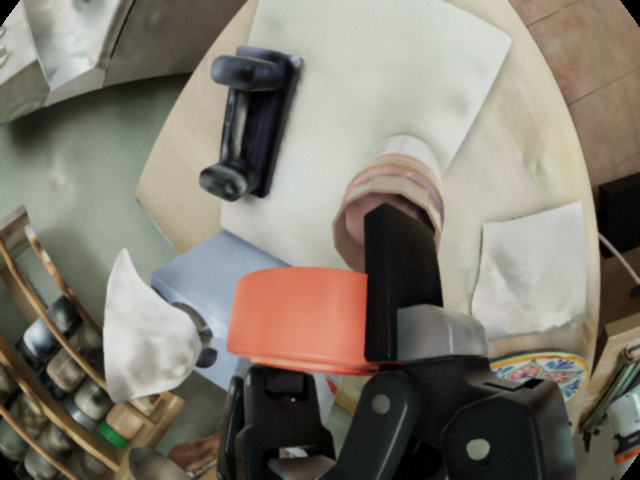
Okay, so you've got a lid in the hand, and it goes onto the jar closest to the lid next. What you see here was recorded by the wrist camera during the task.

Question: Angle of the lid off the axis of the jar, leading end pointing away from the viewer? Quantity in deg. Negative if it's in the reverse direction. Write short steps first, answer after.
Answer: If it were straight, the lid would be seen about 52° from end-on
It's seen about 74° from end-on
Its rear end leans 74 - 52 = 22° away from the viewer, so its leading end points toward the viewer
Answer: -22
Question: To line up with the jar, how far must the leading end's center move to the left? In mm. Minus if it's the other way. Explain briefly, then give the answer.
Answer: Leading end at (324, 303), jar at (384, 240)
Gap along the axis ≈ 43.7 mm
Pushed straight on, it lands at (359, 231)
Its miss has a component of 27.6 px to the left
Scale that way ≈ 2.31 px/mm
Offset = 27.6 / 2.31 = 11.9 mm
Answer: -11.9
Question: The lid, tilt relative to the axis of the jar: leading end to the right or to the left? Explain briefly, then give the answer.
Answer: Leading end at (324, 303)
20 mm back along its center line: (318, 368)
If it were straight, that would be at (298, 355)
The difference has a component of 21.7 px to the right
At about 3.62 px/mm, that's 21.7 / 3.62 = 6.0 mm
Its rear end leans asin(6.0 / 20) = 17° that way, so its leading end points to the left
Answer: Left
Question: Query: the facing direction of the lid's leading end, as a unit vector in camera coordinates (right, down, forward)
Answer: [0.10, -0.86, 0.50]
